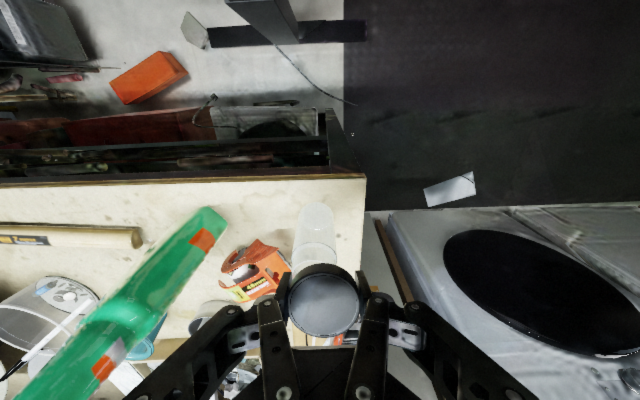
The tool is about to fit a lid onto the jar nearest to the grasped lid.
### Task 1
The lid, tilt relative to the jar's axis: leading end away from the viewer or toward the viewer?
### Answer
Away
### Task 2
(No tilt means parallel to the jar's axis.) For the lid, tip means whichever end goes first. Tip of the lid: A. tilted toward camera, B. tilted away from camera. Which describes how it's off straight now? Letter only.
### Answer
B
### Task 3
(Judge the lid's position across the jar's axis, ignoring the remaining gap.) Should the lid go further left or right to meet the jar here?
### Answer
left
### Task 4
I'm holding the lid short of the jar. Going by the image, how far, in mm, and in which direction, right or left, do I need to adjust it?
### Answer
9 mm, left
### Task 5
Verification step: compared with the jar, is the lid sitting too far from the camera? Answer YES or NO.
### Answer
NO
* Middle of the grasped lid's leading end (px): [323, 295]
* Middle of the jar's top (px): [313, 277]
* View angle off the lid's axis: 34°
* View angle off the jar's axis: 48°
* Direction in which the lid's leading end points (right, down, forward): [0.02, -0.18, 0.98]
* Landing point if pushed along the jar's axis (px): [323, 262]
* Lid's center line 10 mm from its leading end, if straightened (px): [323, 307]
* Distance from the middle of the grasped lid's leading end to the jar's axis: 20 mm
